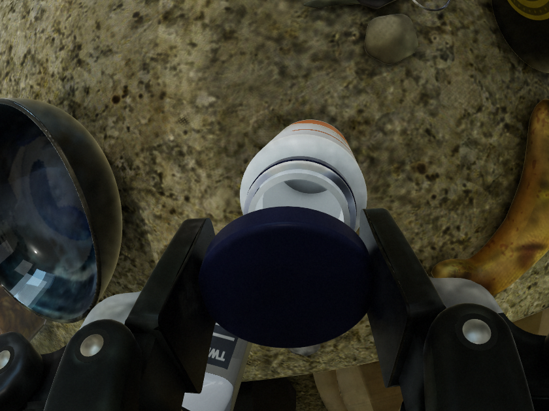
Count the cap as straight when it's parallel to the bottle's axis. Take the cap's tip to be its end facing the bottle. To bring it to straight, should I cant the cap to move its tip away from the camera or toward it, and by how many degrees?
Tip away from the camera, 8°
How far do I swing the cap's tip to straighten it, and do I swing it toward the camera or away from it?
8°, away from the camera
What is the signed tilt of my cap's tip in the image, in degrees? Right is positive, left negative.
-7°
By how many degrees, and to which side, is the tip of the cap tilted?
7° to the left
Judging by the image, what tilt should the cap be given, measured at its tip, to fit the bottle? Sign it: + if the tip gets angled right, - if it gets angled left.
7°
